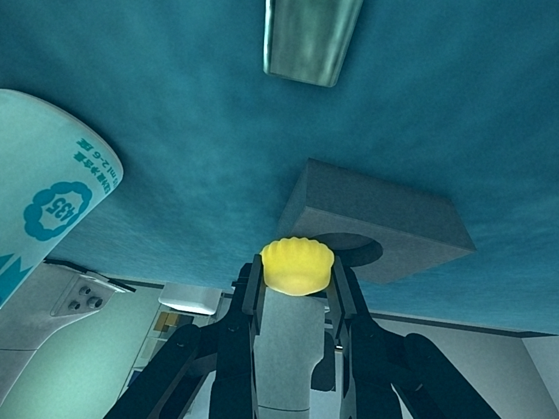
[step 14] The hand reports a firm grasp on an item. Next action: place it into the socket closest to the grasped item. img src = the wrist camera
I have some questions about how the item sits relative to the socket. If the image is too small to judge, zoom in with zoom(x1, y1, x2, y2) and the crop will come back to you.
zoom(130, 159, 390, 419)
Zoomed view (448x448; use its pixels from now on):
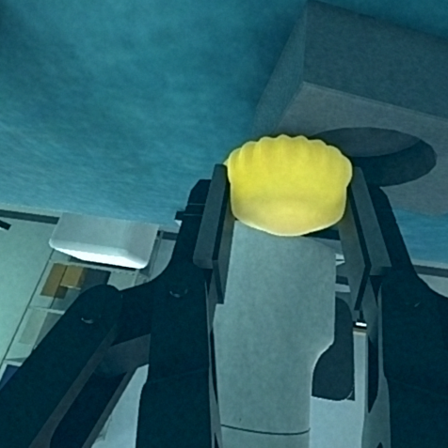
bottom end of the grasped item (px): (286, 166)
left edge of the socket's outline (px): (291, 158)
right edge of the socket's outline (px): (435, 166)
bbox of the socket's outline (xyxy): [291, 126, 436, 187]
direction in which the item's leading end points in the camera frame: [0.05, -0.74, 0.67]
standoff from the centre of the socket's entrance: 2.7 mm
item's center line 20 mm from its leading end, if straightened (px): (281, 222)
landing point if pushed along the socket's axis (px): (287, 159)
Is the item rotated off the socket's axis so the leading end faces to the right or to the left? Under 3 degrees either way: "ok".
left
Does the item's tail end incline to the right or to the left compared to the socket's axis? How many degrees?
right, 6 degrees
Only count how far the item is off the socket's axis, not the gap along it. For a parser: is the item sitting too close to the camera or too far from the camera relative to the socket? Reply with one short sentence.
It is too far from the camera.
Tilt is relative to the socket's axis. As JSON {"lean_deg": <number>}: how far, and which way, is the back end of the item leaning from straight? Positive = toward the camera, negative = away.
{"lean_deg": 5}
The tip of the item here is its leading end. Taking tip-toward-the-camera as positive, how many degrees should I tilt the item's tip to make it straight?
5 degrees
